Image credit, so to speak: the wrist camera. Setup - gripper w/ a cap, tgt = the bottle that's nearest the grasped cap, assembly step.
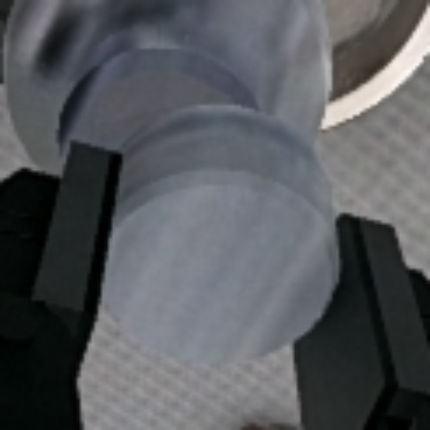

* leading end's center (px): [217, 202]
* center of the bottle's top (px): [157, 189]
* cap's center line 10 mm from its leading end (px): [216, 247]
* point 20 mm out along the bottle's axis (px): [149, 272]
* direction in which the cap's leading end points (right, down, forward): [0.00, -0.59, 0.81]
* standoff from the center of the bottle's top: 4 mm
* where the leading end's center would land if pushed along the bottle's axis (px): [217, 189]
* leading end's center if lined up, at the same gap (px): [156, 203]
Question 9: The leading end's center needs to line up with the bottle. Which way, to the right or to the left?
left
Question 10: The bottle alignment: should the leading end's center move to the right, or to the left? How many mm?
8 mm left
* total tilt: 4°
